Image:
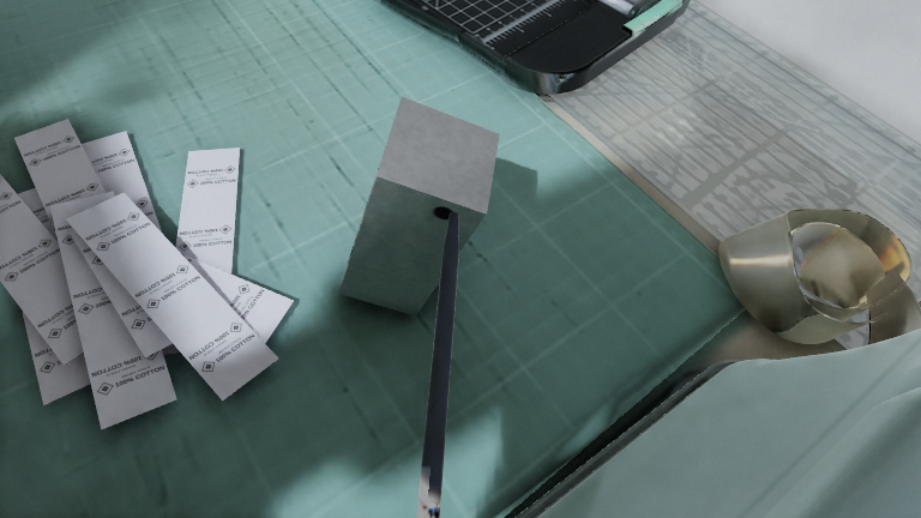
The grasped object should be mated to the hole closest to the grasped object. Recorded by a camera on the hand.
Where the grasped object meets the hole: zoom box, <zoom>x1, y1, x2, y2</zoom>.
<zoom>390, 150, 550, 310</zoom>
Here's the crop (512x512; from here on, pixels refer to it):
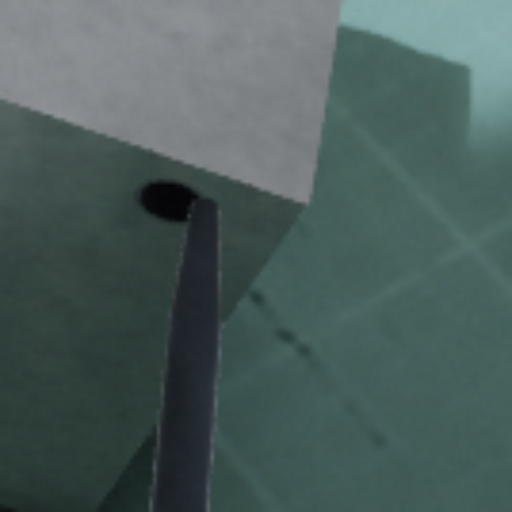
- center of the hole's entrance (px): [170, 201]
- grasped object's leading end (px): [205, 206]
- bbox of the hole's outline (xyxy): [139, 181, 202, 221]
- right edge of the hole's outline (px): [201, 208]
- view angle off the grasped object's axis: 54°
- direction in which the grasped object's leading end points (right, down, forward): [0.06, -0.85, 0.52]
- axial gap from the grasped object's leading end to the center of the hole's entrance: 2.6 mm
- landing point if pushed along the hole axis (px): [209, 184]
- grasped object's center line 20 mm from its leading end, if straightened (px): [166, 394]
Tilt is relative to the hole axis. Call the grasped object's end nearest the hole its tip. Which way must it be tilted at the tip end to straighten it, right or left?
right
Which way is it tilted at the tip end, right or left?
left
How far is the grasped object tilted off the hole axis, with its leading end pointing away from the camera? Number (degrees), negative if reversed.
-1
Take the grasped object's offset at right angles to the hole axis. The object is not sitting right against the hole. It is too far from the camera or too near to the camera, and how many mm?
Too near to the camera, by 3.8 mm.
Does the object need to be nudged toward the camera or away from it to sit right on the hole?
Away from it
